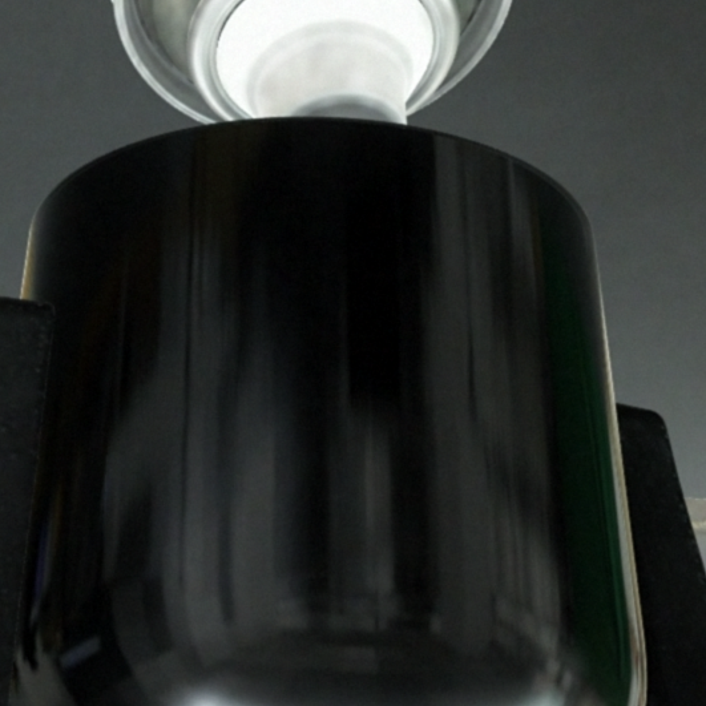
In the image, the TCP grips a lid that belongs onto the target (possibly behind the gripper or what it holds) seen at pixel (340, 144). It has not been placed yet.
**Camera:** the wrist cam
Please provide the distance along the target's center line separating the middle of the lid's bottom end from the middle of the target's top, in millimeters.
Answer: 19 mm
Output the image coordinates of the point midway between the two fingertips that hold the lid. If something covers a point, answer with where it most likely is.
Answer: (297, 368)
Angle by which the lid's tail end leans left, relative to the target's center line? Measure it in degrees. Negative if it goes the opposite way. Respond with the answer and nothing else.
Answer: 8
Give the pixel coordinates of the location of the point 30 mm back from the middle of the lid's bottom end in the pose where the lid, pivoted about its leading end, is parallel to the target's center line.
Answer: (347, 571)
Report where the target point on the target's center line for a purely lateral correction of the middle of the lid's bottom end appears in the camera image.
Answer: (363, 282)
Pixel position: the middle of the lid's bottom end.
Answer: (307, 265)
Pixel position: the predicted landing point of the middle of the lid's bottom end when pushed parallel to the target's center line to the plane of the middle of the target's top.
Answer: (289, 126)
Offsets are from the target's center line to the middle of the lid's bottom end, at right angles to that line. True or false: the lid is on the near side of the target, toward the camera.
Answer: True
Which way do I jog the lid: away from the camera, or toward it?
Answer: away
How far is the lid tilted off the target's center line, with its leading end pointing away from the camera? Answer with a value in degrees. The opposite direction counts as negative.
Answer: -11
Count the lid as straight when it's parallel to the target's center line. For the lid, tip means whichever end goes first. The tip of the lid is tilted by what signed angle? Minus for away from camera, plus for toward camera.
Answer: +11°
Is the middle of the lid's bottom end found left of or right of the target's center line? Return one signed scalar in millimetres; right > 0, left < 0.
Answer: -5
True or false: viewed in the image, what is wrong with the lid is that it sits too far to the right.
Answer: False
